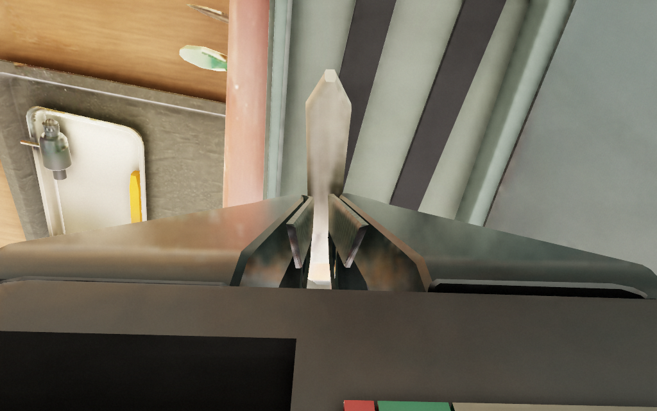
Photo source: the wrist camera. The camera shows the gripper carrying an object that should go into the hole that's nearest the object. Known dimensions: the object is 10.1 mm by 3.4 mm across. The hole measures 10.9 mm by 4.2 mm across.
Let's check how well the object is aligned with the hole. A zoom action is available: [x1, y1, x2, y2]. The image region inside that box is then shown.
[250, 210, 350, 310]
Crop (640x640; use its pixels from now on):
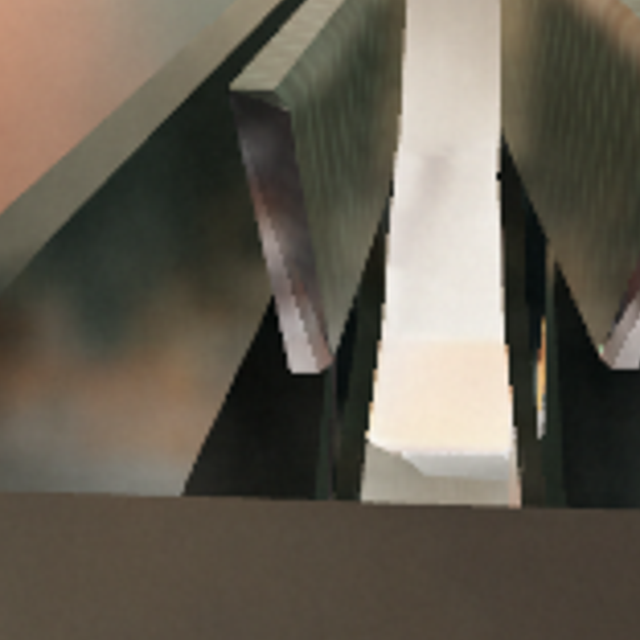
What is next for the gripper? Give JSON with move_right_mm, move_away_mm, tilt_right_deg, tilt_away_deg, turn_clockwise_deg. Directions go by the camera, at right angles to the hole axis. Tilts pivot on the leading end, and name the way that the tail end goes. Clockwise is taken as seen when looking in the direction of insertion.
{"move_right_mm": 3.0, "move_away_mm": 0.6, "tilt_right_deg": 0, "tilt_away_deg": -6, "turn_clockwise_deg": 4}
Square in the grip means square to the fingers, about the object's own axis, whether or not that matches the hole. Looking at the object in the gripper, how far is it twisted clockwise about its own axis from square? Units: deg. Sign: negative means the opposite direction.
-2
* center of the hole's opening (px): (498, 444)
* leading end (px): (446, 423)
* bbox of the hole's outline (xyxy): [404, 404, 592, 484]
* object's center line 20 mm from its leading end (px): (455, 259)
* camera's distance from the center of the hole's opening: 15.2 cm
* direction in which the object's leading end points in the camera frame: [-0.04, 0.55, 0.83]
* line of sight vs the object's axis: 24°
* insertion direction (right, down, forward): [-0.03, 0.46, 0.89]
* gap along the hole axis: 5.0 mm
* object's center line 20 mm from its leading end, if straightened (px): (451, 300)
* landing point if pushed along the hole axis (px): (445, 449)
